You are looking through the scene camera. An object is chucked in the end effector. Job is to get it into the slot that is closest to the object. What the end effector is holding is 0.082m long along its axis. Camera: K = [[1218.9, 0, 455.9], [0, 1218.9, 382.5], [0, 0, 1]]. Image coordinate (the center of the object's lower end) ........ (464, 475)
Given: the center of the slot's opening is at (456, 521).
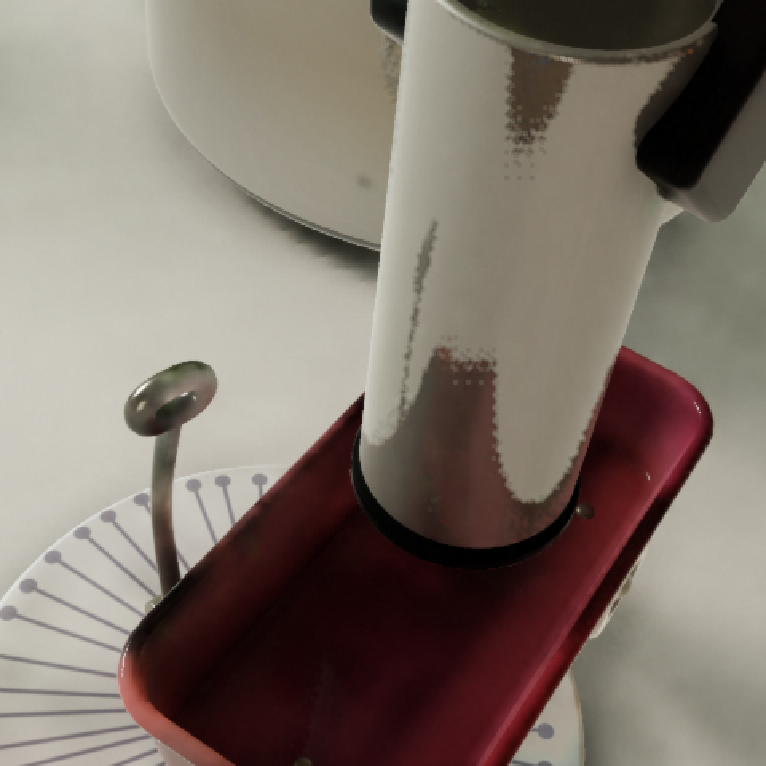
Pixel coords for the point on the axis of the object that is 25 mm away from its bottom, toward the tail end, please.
(489, 360)
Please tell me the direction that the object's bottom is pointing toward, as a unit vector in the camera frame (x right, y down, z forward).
[-0.13, 0.67, 0.73]
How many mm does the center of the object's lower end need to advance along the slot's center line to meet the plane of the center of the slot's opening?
3 mm
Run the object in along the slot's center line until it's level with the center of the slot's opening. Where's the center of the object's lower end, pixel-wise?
(461, 489)
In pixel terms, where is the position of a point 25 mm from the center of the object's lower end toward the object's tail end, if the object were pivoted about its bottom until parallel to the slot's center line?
(493, 358)
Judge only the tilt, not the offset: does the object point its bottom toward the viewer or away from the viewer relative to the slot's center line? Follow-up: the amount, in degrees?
1.1° away
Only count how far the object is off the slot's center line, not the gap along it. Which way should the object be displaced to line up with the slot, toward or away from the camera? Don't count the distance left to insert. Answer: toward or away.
toward
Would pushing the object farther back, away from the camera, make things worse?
Yes
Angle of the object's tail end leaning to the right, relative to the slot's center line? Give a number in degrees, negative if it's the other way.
-1.0
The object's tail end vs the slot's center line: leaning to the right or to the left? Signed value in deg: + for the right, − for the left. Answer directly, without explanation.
-1.0
